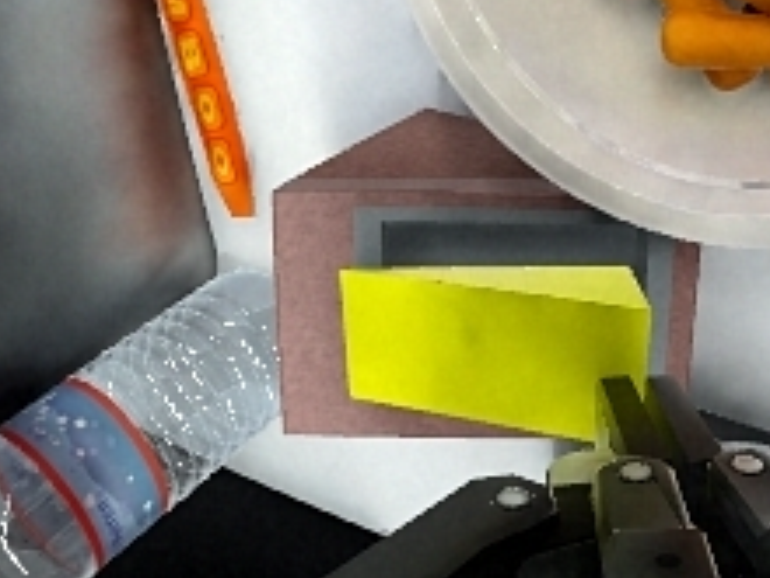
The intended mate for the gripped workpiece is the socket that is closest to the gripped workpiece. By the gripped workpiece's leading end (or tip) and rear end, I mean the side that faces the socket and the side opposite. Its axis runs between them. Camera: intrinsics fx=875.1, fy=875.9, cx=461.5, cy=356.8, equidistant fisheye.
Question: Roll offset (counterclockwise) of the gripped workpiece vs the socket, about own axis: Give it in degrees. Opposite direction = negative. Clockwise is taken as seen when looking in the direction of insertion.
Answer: 1
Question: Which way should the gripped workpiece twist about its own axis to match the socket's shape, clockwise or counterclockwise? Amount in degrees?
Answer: 1° clockwise
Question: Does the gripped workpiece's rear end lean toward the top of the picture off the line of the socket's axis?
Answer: No
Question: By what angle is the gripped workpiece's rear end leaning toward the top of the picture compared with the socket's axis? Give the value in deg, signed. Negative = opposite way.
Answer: -5
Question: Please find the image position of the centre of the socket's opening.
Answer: [514, 294]
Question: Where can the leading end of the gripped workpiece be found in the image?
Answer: [485, 332]
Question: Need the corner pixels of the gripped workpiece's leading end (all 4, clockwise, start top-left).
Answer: [340, 268], [629, 265], [621, 392], [349, 396]
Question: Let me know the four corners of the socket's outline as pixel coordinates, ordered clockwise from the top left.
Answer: [380, 221], [650, 226], [640, 363], [382, 360]
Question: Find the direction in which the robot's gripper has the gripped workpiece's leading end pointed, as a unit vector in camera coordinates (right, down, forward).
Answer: [0.00, -0.40, 0.92]
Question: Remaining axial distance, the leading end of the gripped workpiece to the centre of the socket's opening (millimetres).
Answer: Hard to tell from nearly end-on: probably 20 to 43 mm. A look from the side would help.
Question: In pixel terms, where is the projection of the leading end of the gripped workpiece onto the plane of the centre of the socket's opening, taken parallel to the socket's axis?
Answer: [481, 296]
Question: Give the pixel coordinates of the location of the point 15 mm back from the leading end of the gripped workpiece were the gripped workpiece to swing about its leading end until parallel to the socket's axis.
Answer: [487, 354]
